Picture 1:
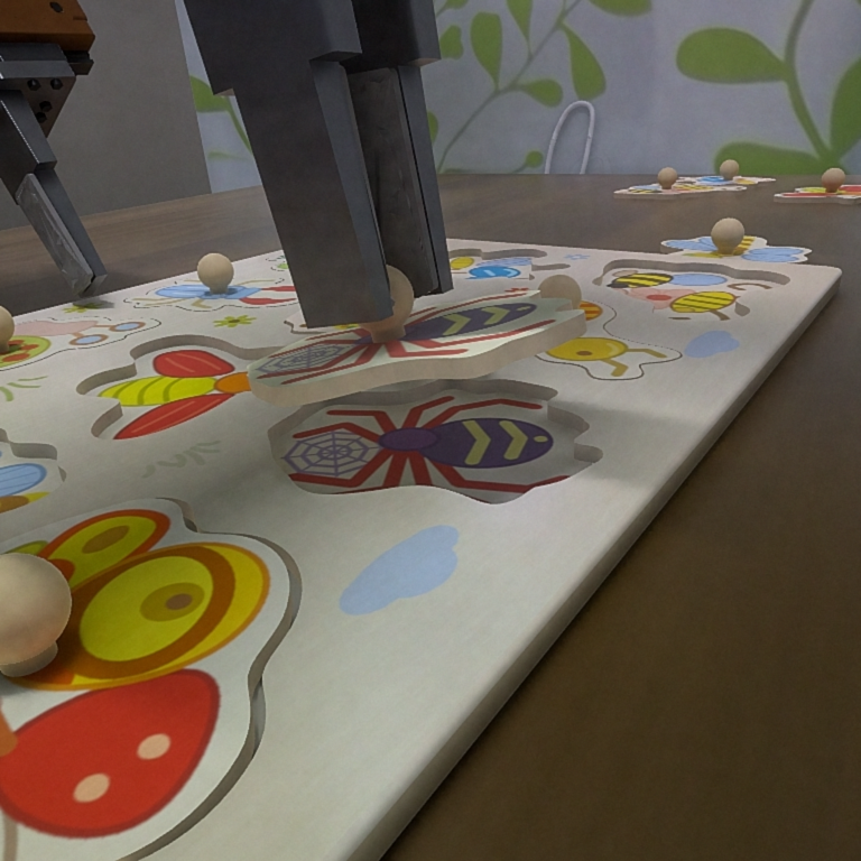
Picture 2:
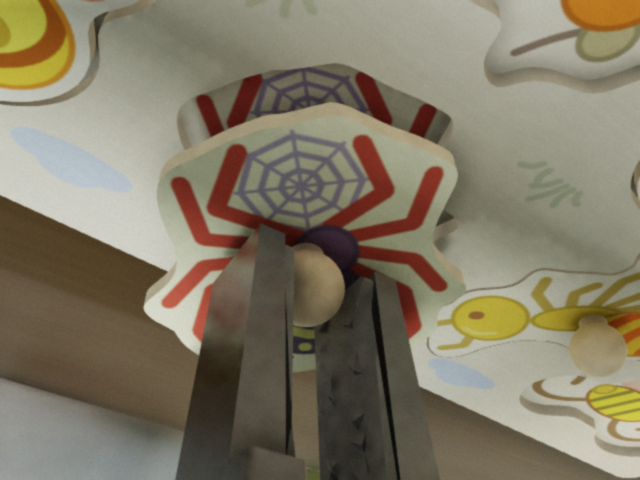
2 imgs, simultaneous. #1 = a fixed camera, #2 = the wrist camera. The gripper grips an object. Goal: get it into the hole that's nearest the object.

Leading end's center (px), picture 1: [414, 351]
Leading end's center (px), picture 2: [302, 258]
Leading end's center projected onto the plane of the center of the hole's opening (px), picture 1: [419, 430]
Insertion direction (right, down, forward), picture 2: [0.08, -0.80, 0.59]
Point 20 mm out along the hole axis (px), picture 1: [426, 333]

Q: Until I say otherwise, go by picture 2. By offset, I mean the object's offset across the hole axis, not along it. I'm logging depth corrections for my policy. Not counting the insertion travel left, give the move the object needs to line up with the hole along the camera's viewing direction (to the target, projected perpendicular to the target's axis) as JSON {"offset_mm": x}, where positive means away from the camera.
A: {"offset_mm": 2}

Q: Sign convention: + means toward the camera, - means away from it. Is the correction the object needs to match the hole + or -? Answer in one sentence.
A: The correction is -.
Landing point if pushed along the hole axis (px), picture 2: [310, 189]
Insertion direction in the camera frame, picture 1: [0.05, 0.91, 0.41]
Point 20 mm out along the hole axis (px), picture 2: [297, 282]
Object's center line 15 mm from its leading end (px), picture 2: [303, 324]

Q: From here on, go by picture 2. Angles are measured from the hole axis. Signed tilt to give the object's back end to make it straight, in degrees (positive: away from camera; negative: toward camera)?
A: +10°

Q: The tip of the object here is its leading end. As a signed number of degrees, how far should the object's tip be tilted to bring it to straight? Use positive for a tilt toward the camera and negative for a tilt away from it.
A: +10°

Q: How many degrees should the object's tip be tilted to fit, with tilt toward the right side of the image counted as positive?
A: 6°

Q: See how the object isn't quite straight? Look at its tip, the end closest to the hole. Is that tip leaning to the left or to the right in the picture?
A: Left
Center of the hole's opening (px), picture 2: [307, 197]
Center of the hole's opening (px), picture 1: [431, 431]

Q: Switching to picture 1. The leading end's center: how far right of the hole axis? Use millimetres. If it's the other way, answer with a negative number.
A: -2

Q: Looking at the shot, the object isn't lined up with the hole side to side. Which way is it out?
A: Left
